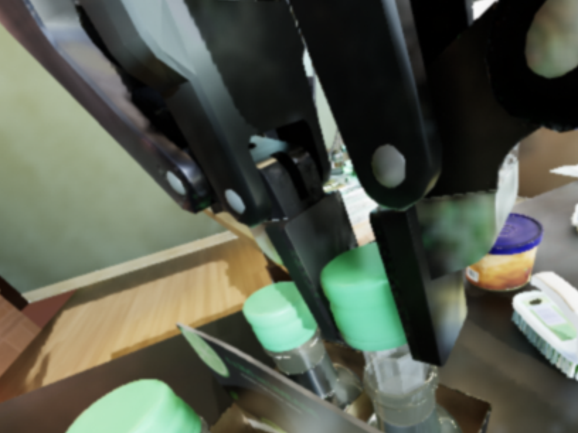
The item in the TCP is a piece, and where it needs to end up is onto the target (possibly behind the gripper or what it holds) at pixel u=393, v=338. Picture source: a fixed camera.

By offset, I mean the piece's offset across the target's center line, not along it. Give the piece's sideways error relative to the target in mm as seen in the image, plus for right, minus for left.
-1.7 mm
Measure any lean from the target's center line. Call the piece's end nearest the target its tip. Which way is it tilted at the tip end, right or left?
right
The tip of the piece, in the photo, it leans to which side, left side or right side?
right
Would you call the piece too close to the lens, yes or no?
Yes
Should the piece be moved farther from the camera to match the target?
Yes
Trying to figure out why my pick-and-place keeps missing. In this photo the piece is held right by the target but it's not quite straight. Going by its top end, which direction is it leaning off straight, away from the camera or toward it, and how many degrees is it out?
Away from the camera, 4°
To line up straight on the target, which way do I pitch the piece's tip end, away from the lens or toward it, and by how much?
Away from the lens, 4°
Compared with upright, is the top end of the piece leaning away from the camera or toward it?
away
